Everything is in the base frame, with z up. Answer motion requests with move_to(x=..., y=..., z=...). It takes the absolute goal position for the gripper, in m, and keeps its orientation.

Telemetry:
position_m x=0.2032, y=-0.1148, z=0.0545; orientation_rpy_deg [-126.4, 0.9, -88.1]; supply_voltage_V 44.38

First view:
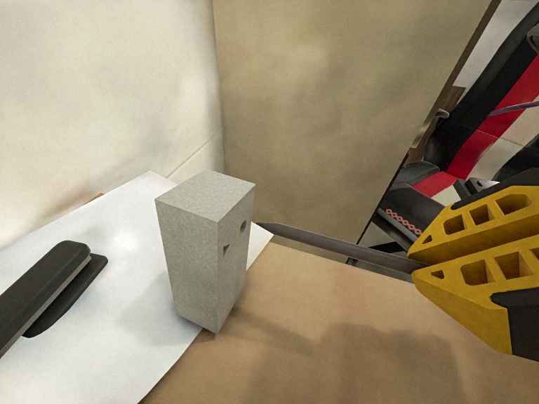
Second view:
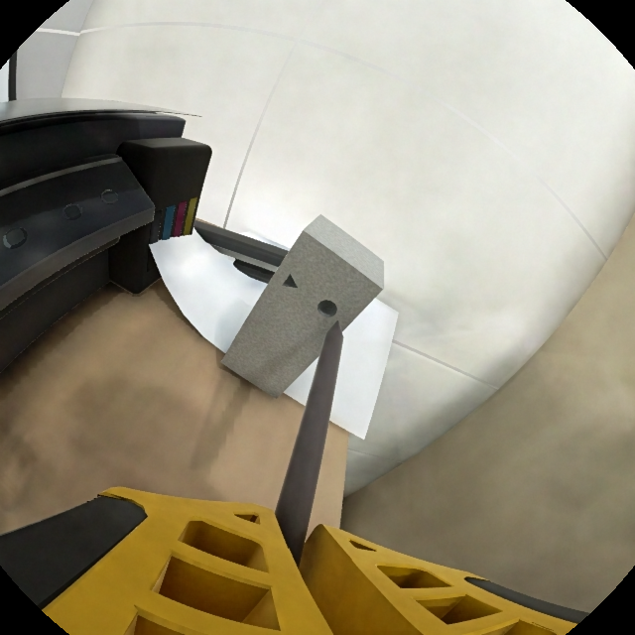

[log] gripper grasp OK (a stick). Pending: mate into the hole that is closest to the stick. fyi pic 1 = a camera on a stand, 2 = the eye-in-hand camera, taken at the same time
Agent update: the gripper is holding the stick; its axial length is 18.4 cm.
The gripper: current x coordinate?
0.2032 m
